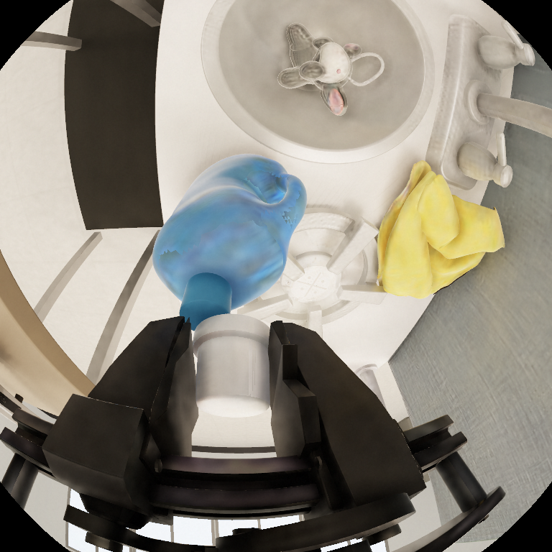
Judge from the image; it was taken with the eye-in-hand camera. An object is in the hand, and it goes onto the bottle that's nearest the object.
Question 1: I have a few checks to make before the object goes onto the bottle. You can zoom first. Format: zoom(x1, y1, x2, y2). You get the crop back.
zoom(90, 280, 290, 480)
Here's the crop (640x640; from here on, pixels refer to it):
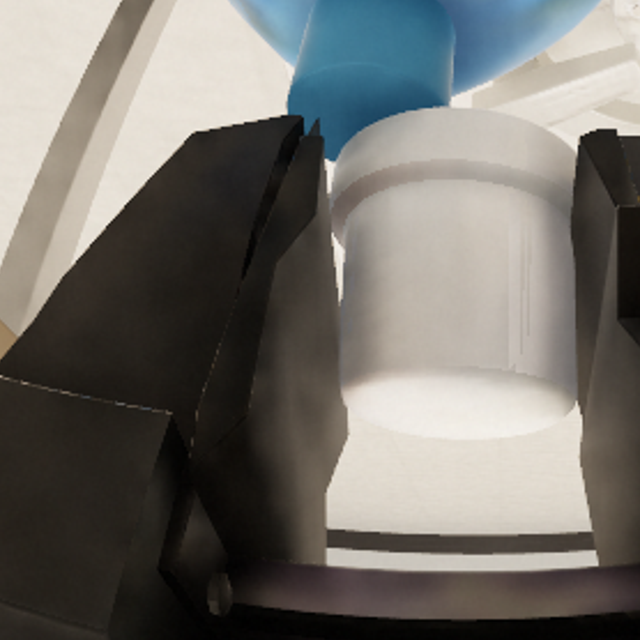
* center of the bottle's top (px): (366, 124)
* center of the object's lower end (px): (461, 185)
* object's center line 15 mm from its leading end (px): (458, 322)
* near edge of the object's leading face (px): (475, 104)
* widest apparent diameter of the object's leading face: 255 px
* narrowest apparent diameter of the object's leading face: 144 px
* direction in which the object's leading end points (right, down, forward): [-0.08, -0.65, 0.75]
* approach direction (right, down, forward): [-0.09, -0.63, 0.77]
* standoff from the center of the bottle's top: 0.5 mm
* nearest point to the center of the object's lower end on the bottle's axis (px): (365, 128)
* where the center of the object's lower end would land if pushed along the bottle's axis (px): (461, 181)
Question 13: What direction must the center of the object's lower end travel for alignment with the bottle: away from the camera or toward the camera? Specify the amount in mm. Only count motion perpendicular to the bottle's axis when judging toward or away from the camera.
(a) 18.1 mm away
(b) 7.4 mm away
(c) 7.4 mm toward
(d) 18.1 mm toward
c
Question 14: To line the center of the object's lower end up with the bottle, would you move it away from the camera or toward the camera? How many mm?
toward, 7.4 mm
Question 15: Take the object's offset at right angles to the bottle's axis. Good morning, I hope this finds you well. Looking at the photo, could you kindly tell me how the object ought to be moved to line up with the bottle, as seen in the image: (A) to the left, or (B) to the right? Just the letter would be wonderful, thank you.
A
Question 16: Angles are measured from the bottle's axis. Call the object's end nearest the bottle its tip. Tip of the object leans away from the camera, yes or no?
No
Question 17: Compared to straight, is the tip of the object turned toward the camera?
Yes
